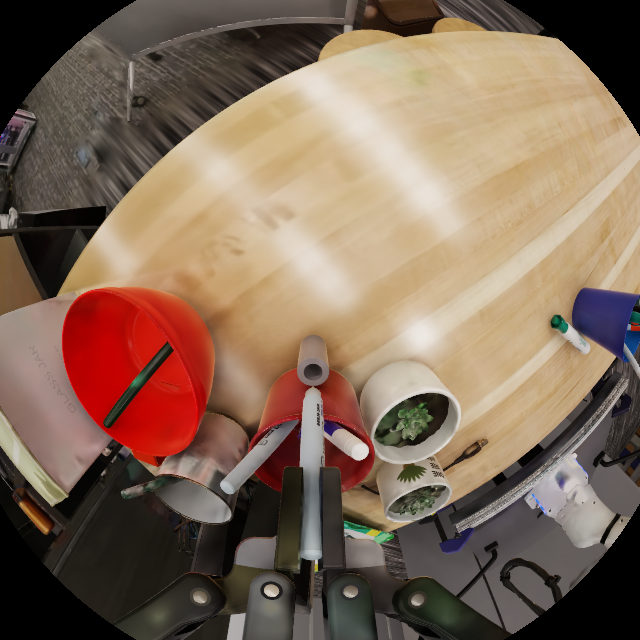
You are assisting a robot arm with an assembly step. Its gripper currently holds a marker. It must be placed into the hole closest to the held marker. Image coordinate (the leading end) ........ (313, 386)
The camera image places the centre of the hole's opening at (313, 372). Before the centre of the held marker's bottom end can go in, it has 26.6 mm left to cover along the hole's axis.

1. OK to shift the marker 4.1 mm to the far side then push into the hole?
No. Swing the marker's tail end 2° to the near side, pivoting on its leading end. Then make that move, and guide it straight in.
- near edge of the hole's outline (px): (313, 363)
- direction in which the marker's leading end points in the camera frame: [-0.02, -0.31, 0.95]
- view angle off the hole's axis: 28°
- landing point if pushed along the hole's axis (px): (313, 367)
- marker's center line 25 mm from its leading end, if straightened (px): (313, 411)
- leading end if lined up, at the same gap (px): (313, 392)
